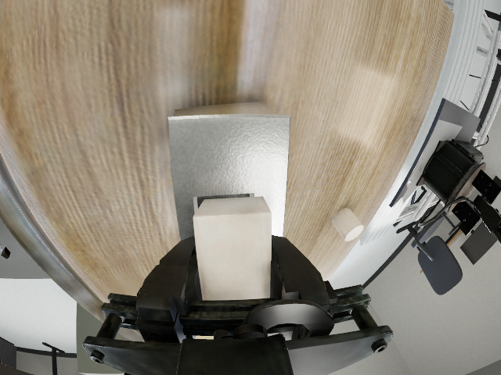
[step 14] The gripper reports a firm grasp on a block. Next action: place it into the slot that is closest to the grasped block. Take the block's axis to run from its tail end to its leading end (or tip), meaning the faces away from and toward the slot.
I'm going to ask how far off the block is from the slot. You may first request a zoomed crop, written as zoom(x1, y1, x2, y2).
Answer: zoom(150, 170, 320, 340)
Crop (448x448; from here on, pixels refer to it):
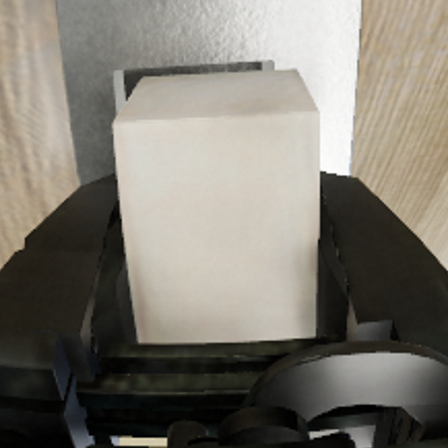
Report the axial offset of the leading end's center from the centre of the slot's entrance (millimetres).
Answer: 7.2
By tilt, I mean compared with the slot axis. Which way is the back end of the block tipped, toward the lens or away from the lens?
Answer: Toward the lens
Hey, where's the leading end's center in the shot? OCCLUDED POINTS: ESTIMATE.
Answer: (225, 220)
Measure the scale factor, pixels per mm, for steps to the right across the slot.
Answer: 4.7
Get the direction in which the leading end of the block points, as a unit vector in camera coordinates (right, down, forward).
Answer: [-0.05, -0.15, 0.99]
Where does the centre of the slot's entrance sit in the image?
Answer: (199, 202)
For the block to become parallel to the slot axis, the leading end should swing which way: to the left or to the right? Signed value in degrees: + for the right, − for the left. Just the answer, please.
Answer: -4
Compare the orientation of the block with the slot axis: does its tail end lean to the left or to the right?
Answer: Left
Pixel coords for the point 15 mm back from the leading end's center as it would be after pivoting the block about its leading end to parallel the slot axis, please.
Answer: (232, 269)
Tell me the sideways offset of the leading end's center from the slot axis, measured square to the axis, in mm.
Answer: 4.8
